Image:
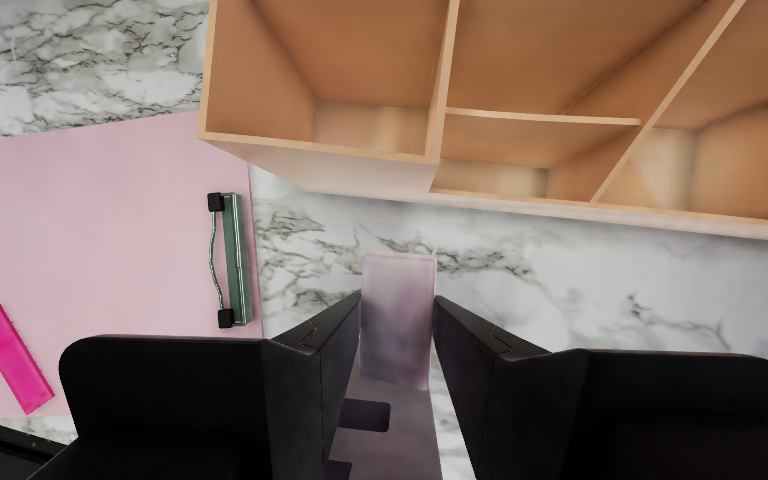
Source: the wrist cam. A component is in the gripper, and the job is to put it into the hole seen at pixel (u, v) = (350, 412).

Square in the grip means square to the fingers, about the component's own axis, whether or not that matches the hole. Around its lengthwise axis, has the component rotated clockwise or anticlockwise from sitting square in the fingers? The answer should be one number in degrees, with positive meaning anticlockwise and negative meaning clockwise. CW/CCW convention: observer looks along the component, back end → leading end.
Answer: -15
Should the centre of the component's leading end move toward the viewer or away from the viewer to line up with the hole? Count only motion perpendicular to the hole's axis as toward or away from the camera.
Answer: toward
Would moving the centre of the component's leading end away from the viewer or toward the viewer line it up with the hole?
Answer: toward
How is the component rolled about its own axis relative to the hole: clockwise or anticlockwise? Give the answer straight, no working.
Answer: clockwise
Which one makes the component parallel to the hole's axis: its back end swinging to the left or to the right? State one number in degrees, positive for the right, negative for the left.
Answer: 0
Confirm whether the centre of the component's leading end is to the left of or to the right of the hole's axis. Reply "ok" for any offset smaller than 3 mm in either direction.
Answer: right
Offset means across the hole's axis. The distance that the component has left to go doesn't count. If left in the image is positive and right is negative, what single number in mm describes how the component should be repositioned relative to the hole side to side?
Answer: +18 mm
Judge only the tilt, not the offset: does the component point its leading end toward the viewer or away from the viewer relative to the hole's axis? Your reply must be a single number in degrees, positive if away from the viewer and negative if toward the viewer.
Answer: +4
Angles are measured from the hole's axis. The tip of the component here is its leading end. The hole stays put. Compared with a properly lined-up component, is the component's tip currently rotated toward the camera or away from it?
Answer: The tip is rotated 4° away from the camera.
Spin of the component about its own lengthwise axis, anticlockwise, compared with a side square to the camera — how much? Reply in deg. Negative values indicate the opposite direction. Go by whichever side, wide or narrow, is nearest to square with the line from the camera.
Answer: -11
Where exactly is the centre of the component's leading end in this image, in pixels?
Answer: [394, 375]
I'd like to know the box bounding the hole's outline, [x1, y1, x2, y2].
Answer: [303, 395, 391, 433]
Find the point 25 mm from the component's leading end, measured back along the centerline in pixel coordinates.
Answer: [397, 321]
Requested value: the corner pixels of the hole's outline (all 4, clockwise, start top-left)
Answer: [319, 395], [391, 403], [388, 433], [303, 423]
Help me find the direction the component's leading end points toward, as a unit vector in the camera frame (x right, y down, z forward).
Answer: [-0.04, 1.00, 0.09]
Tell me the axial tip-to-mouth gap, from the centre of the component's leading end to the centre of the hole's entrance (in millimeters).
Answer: 12 mm
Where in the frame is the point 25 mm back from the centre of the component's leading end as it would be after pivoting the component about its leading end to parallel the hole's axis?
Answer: [397, 319]
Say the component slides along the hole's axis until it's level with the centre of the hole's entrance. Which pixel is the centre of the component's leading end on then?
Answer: [393, 401]
